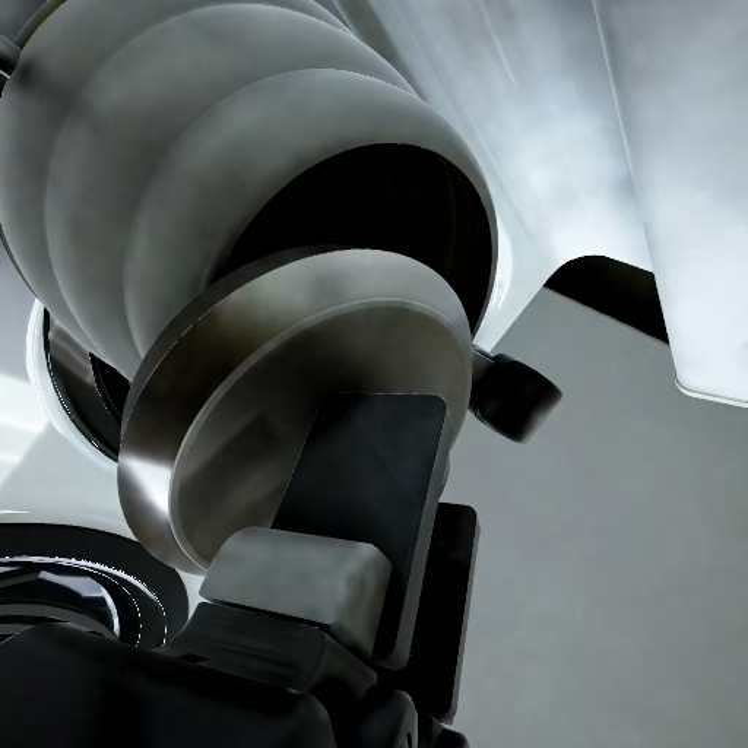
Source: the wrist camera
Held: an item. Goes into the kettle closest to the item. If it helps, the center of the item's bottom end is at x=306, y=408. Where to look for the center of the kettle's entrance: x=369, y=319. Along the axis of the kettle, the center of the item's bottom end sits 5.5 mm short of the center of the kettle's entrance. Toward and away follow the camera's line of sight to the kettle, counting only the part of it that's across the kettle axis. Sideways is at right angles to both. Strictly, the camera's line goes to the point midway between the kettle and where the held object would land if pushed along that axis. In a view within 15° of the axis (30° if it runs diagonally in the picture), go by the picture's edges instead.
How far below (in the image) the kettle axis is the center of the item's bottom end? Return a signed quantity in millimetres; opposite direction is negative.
+25.7
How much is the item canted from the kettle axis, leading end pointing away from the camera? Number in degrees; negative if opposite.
+1
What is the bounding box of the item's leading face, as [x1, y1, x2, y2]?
[121, 244, 436, 536]
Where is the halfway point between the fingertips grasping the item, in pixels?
x=413, y=462
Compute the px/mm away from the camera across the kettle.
3.0
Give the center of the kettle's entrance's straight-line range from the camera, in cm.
11.7 cm
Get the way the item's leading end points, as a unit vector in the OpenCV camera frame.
[-0.55, -0.50, 0.66]
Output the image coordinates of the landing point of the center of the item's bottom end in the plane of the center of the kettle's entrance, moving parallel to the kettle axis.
x=295, y=396
